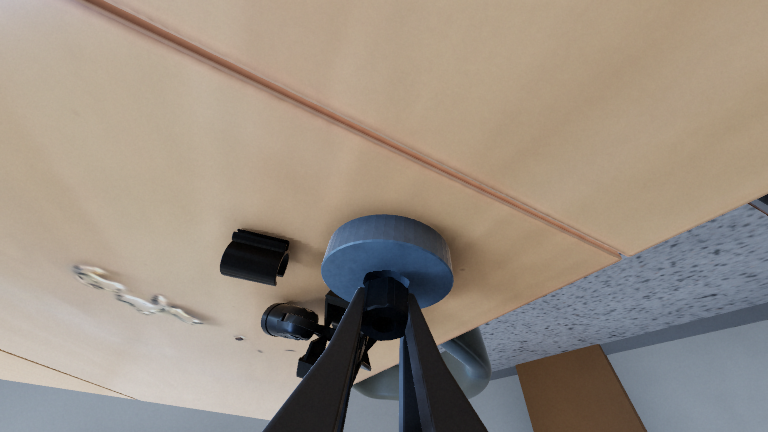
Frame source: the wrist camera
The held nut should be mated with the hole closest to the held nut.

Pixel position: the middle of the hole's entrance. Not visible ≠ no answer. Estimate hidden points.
(385, 283)

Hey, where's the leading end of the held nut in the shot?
(385, 293)

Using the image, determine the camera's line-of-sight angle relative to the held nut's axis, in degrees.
47°

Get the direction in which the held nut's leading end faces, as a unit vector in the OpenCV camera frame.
[0.04, -0.48, 0.88]

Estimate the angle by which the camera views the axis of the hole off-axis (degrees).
60°

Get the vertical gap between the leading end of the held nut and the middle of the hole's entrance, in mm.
7.5 mm

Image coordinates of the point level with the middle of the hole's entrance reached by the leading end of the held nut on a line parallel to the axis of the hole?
(386, 278)

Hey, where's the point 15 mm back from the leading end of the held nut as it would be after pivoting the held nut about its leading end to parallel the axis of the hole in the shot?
(382, 328)

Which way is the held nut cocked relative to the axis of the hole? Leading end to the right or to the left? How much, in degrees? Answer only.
Left, 2°

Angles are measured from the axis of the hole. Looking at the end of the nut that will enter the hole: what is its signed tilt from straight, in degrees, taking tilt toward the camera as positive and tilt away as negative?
-16°

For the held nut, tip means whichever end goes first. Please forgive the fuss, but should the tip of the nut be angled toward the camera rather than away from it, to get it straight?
Yes

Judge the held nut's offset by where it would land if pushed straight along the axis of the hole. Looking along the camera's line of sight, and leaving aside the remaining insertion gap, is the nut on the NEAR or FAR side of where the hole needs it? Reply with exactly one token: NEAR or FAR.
NEAR

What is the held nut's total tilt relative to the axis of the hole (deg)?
16°
